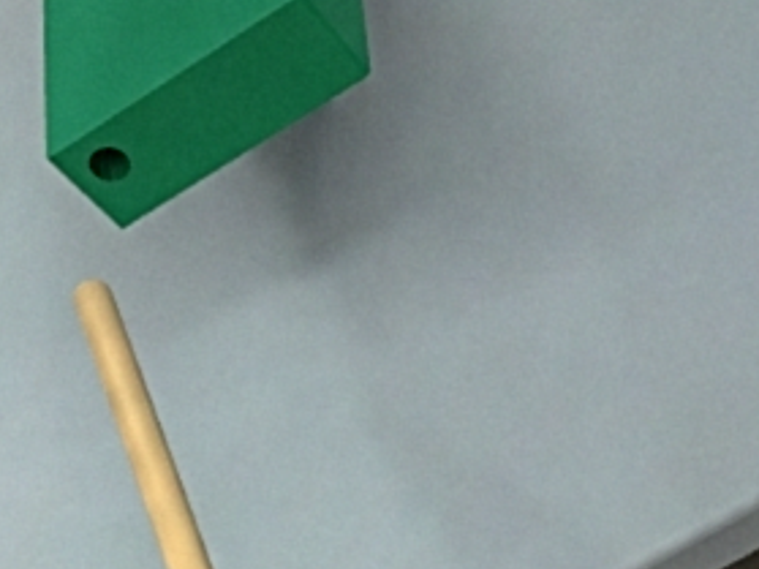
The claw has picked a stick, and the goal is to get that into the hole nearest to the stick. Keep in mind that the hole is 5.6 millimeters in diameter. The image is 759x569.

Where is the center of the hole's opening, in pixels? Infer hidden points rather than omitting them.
(109, 164)

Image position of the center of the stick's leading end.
(92, 294)

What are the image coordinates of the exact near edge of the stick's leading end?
(91, 277)

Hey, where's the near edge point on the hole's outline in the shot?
(109, 146)

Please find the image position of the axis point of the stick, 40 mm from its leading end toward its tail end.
(169, 512)

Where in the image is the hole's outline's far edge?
(110, 181)

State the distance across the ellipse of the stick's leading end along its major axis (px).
39 px

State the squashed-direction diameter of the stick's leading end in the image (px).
32 px

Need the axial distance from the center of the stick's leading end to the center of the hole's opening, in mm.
32.3 mm

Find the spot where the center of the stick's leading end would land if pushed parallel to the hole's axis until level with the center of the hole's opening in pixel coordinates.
(86, 113)

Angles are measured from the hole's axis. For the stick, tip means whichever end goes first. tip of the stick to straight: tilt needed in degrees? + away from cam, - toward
-7°

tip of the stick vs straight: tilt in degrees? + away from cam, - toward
+7°

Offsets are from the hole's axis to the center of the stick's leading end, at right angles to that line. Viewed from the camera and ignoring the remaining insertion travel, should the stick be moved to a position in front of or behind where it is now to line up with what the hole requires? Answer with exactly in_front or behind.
behind

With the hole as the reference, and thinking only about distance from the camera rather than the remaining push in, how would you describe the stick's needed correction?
Further from the camera

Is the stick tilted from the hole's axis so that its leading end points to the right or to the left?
left

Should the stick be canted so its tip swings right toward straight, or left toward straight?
Right
